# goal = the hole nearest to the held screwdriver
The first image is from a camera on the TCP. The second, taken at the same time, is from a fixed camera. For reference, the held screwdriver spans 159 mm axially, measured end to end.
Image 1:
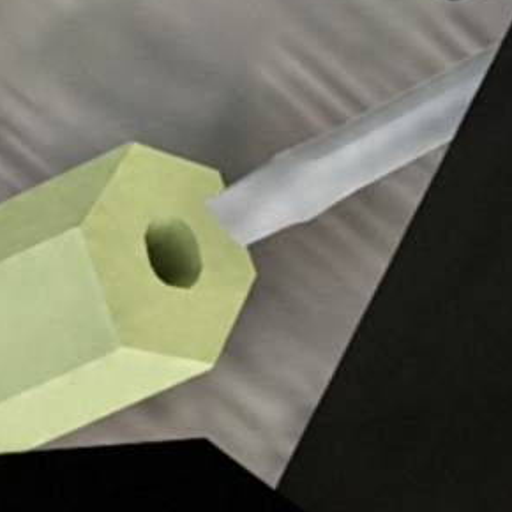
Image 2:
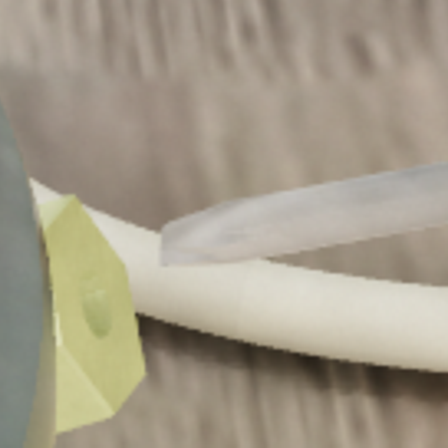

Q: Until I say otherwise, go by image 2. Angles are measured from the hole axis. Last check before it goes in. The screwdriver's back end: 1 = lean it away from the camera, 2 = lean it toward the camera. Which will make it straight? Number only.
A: 2

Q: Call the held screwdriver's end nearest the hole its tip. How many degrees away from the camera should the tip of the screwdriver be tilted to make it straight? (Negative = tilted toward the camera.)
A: 5°

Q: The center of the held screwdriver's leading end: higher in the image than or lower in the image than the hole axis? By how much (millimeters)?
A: higher, 3.5 mm

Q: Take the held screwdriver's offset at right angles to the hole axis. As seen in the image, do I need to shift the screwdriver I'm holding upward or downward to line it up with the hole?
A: downward

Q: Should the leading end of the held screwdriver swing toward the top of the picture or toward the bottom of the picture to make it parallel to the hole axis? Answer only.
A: down

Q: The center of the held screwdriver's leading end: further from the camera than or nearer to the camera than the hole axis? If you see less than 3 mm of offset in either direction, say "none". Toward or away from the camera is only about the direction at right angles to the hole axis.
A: none

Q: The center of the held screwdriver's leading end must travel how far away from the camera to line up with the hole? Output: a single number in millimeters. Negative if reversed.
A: +0.4

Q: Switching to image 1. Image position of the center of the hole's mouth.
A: [174, 252]

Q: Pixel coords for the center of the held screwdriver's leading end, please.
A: [223, 224]

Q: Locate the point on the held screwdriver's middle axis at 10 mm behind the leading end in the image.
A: [322, 171]

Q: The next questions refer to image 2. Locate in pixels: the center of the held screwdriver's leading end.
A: [161, 245]

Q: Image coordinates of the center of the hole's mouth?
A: [94, 304]

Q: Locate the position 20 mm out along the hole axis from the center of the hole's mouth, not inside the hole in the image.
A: [285, 247]

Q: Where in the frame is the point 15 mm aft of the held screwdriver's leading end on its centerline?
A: [313, 217]

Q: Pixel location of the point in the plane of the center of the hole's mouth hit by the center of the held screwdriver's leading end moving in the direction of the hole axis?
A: [82, 269]

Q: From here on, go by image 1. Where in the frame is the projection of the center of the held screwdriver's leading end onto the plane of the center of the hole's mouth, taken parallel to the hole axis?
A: [146, 259]
